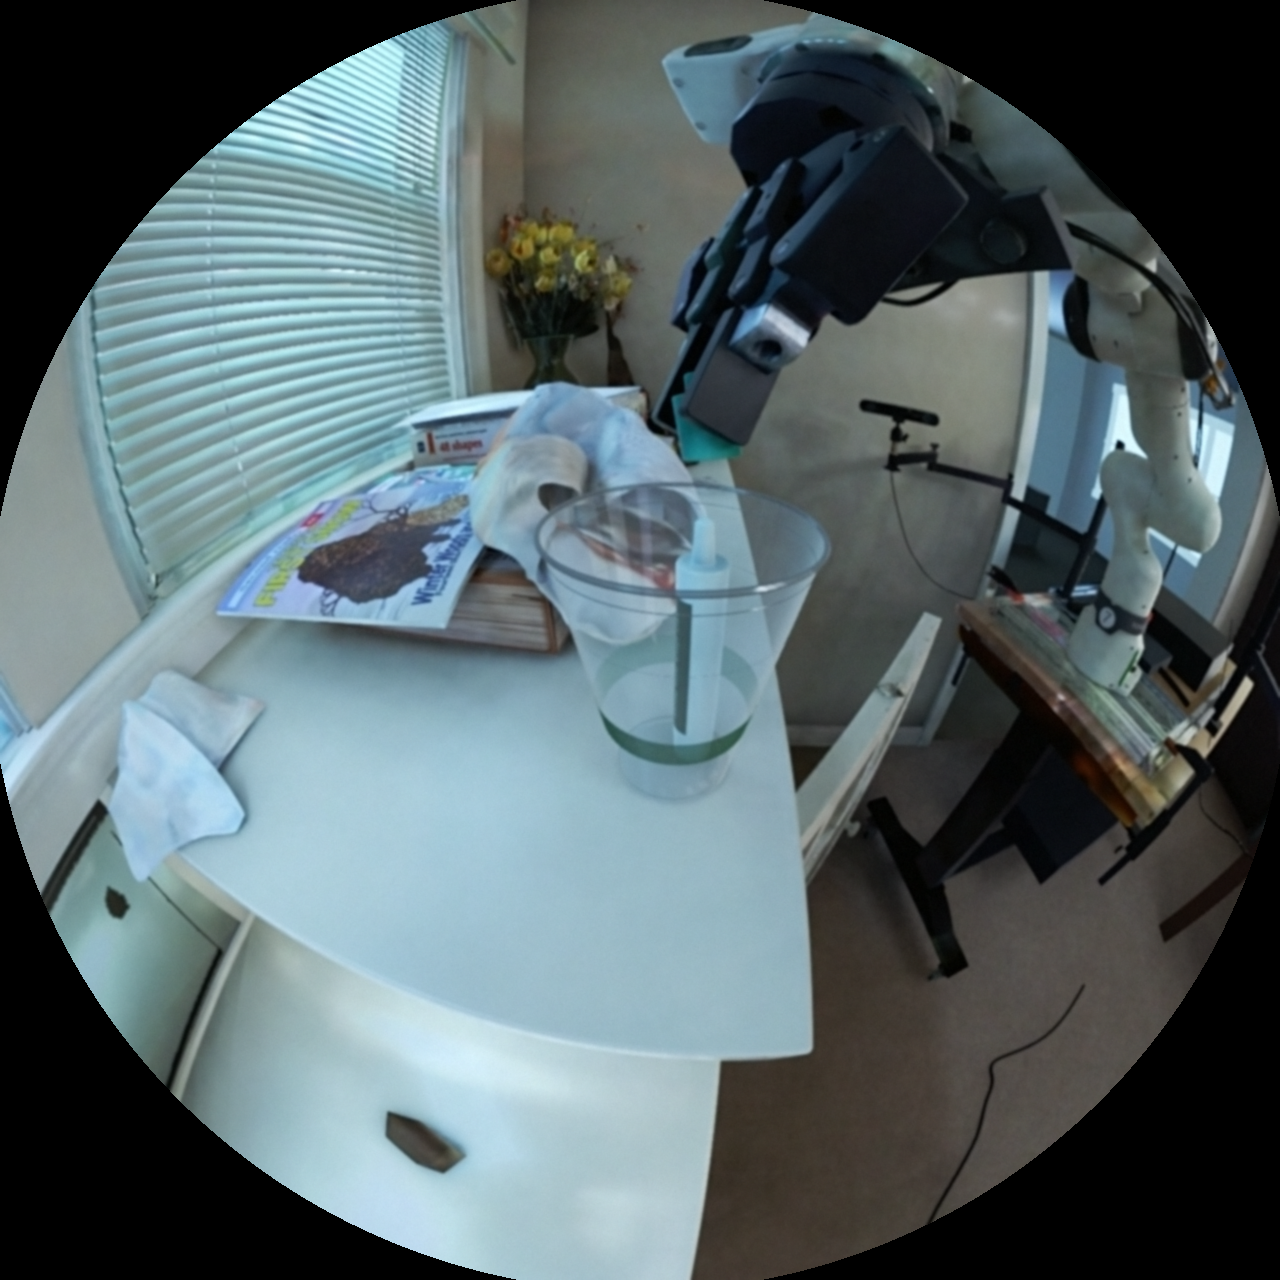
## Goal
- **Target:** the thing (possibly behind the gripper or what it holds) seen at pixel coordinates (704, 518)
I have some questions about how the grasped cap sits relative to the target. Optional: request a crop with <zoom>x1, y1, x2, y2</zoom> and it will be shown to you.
<zoom>660, 420, 780, 540</zoom>
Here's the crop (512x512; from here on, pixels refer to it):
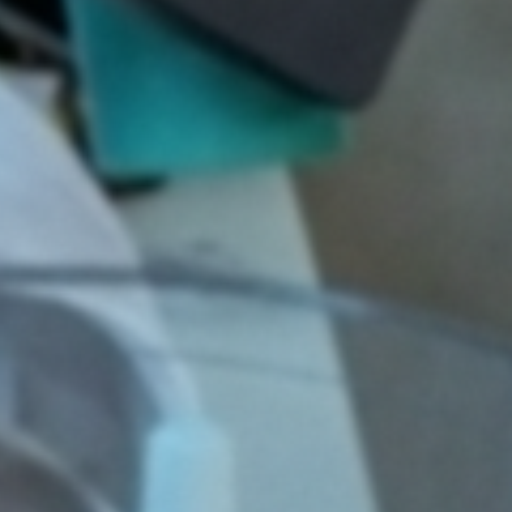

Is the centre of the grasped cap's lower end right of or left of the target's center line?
Right

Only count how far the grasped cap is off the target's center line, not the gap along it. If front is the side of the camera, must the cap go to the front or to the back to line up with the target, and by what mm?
To the front, 3.4 mm.

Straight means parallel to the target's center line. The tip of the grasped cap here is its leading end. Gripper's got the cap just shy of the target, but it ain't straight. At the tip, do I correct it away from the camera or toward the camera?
Away
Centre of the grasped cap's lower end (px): (223, 165)
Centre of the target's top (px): (191, 420)
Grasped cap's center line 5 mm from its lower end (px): (215, 98)
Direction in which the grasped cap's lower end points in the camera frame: [0.14, 0.90, 0.41]
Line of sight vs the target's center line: 70°
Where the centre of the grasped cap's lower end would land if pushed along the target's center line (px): (212, 406)
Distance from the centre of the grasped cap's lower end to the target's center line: 3.7 mm
